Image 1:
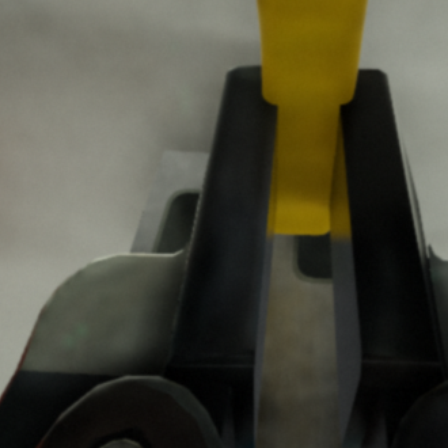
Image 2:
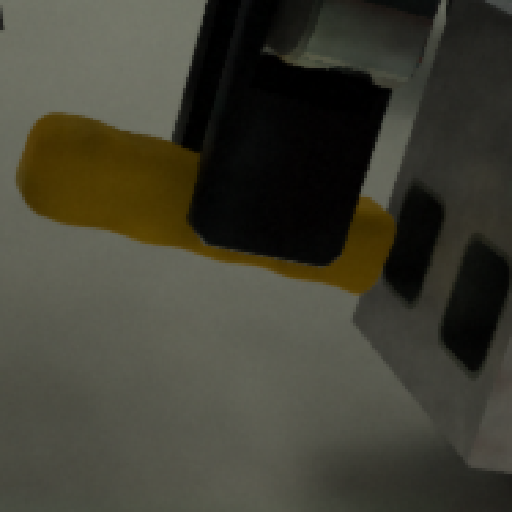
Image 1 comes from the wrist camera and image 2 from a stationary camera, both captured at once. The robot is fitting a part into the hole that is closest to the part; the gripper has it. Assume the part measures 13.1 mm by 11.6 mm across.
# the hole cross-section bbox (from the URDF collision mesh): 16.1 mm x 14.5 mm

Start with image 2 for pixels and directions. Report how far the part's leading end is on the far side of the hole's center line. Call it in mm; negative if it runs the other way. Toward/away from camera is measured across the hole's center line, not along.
-7.2
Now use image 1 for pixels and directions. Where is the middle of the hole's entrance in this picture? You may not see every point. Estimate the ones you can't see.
(338,237)
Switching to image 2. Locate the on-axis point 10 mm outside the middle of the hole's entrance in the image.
(351,231)
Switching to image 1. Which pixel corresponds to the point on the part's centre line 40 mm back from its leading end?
(307,15)
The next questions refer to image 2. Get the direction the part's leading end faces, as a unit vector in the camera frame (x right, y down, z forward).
[0.88, 0.23, 0.41]
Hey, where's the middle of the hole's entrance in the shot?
(412,242)
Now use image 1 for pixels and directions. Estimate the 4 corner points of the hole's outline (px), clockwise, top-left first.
(300,198), (375,202), (383,282), (296,277)
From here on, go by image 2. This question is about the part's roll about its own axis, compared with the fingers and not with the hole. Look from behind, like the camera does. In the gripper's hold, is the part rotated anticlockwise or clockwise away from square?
It's rotated clockwise by 2 degrees.
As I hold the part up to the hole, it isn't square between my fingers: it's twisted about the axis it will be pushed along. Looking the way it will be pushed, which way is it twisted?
Clockwise
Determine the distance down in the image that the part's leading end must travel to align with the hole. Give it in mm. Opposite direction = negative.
-1.9
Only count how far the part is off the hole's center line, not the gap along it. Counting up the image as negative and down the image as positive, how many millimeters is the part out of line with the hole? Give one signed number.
+1.9 mm
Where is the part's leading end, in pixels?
(379,249)
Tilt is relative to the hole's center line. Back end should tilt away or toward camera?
away
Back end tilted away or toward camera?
toward
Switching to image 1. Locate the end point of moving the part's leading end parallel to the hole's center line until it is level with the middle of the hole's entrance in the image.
(297,235)
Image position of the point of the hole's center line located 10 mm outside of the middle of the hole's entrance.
(344,203)
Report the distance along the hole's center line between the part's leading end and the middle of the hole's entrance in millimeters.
8.2 mm
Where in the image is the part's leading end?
(299,207)
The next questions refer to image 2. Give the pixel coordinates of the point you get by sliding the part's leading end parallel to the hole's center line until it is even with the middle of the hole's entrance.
(430,259)
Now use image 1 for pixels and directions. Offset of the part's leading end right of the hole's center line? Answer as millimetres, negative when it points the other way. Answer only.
-7.4
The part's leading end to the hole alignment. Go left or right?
right
